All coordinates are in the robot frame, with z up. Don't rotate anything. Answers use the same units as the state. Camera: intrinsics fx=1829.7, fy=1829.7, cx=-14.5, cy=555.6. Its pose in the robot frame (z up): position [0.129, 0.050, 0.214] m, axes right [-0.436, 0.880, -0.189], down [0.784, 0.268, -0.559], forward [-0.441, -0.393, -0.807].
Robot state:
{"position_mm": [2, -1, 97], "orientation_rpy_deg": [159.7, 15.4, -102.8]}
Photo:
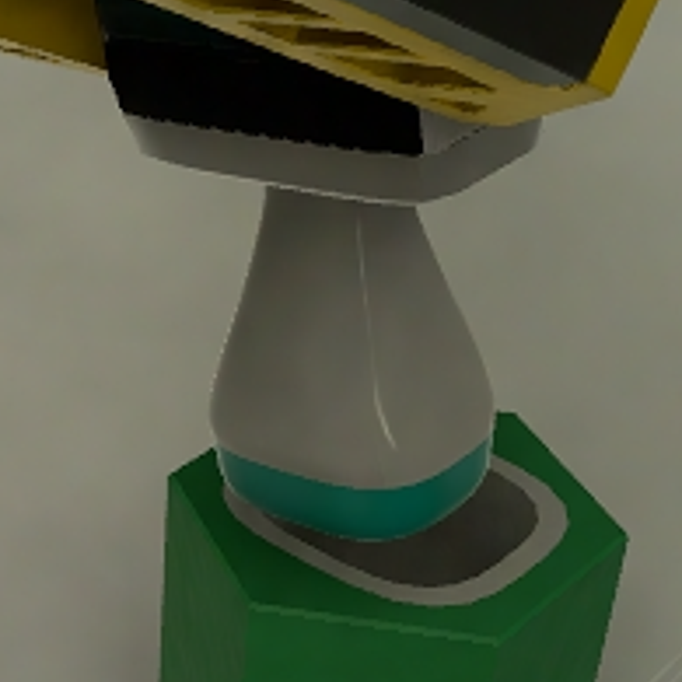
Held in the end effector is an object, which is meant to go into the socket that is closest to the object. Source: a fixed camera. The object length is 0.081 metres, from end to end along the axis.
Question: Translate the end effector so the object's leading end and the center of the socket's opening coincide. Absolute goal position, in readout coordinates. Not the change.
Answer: [-1, 2, 93]
